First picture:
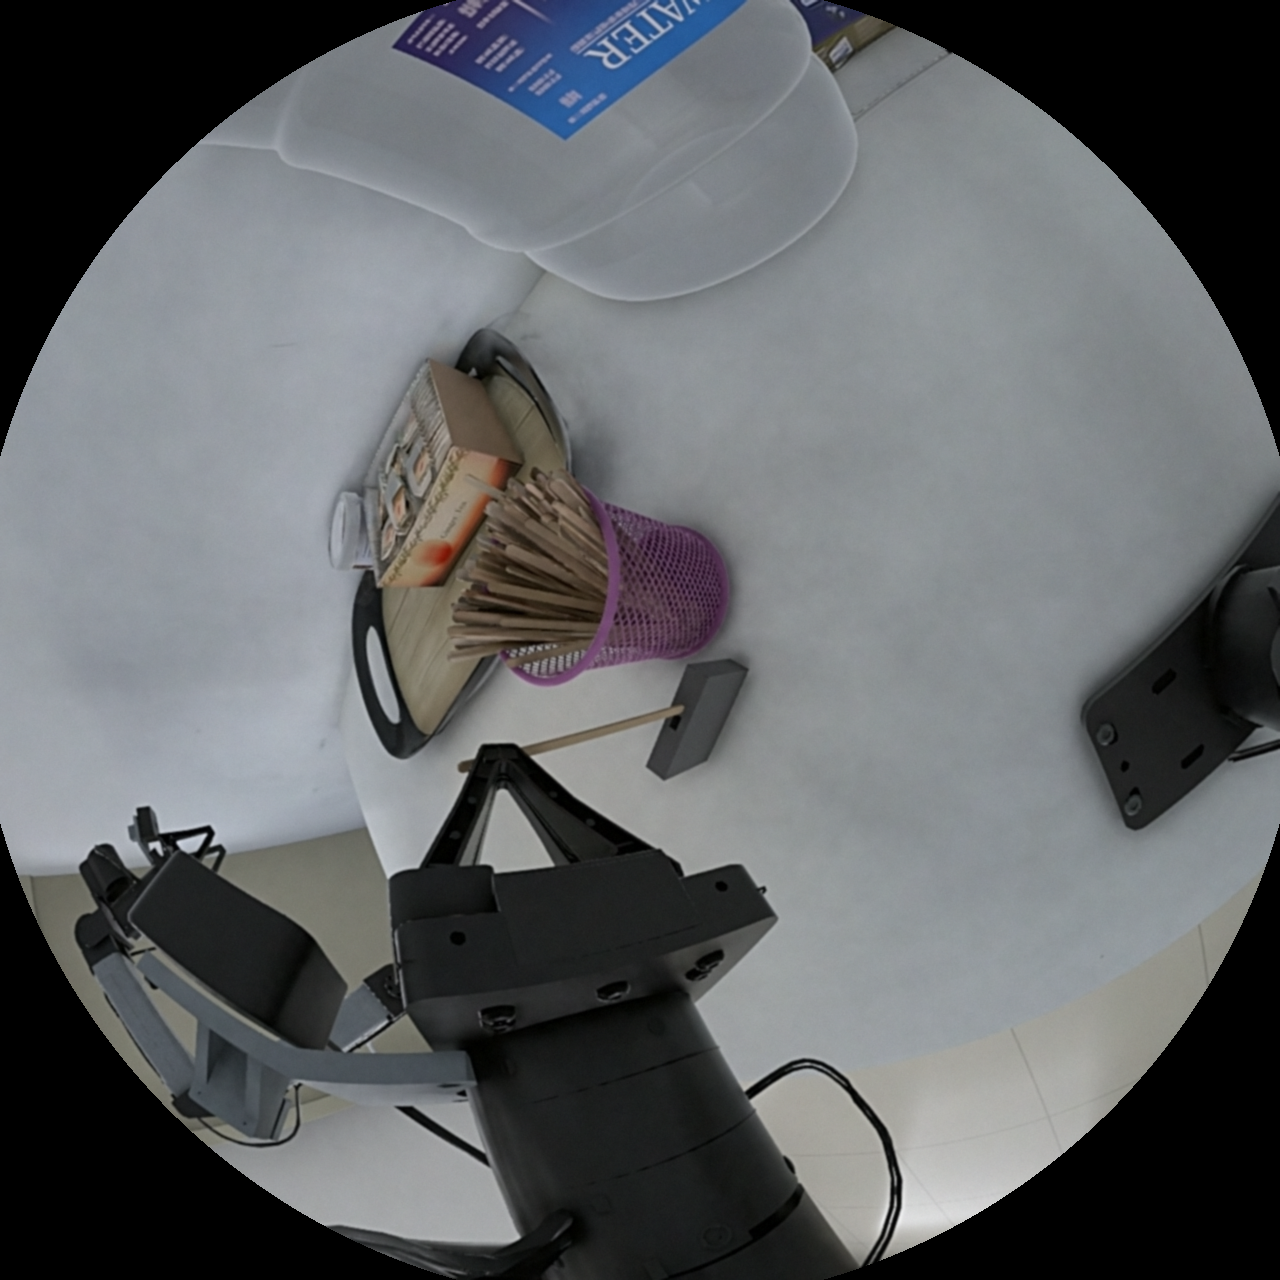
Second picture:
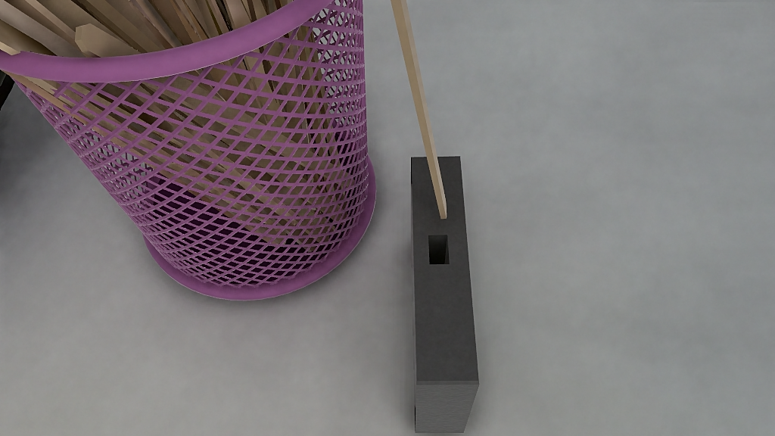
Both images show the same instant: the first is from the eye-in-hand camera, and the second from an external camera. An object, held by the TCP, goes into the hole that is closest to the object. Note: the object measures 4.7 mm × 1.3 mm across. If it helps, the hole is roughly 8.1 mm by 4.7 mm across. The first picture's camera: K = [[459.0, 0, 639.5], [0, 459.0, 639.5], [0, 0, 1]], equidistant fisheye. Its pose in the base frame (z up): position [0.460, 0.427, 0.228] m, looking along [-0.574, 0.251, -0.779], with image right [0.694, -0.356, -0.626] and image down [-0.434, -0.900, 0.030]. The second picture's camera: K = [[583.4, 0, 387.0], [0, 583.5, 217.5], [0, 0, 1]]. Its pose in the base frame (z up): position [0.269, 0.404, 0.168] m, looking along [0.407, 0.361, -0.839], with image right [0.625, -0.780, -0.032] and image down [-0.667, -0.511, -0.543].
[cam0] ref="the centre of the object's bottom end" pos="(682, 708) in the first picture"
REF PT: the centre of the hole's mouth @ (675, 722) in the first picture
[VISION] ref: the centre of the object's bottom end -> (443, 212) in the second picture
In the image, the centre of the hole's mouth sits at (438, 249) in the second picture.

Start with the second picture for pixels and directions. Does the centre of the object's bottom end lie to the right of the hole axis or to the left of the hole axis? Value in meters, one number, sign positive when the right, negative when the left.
0.0005
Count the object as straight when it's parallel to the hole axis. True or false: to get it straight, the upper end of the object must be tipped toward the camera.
False
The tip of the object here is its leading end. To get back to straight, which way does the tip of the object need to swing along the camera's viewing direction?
Toward the camera
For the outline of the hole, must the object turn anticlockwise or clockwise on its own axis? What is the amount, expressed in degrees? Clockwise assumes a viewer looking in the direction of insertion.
anticlockwise, 2°
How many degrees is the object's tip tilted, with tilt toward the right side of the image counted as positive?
7°
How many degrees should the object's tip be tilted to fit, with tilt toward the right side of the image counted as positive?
-7°
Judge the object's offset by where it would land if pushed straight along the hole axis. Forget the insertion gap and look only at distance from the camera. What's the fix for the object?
Move it toward the camera.
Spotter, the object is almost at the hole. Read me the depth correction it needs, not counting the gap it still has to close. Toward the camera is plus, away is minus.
+9.5 mm
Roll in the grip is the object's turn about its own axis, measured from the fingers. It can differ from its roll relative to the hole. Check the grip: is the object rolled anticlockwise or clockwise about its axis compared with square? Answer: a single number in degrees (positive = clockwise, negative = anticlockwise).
-1
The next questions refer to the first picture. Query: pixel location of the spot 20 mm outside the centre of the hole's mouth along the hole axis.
(650, 729)
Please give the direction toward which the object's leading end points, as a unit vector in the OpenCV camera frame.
[0.76, -0.11, 0.64]
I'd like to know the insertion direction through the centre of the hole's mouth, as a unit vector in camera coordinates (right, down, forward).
[0.63, -0.03, 0.78]
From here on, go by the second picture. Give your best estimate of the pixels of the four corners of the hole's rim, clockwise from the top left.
(428, 235), (447, 234), (449, 264), (429, 264)
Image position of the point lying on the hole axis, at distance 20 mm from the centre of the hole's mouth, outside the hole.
(442, 202)
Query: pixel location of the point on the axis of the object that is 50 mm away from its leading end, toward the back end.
(418, 91)
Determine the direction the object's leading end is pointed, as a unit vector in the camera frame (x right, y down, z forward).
[0.17, 0.39, 0.90]
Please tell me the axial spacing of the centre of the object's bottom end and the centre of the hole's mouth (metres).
0.0018 m
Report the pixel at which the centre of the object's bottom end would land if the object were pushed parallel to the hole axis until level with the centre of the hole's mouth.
(443, 216)
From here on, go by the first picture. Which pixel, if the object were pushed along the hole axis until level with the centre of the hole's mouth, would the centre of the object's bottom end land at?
(684, 707)
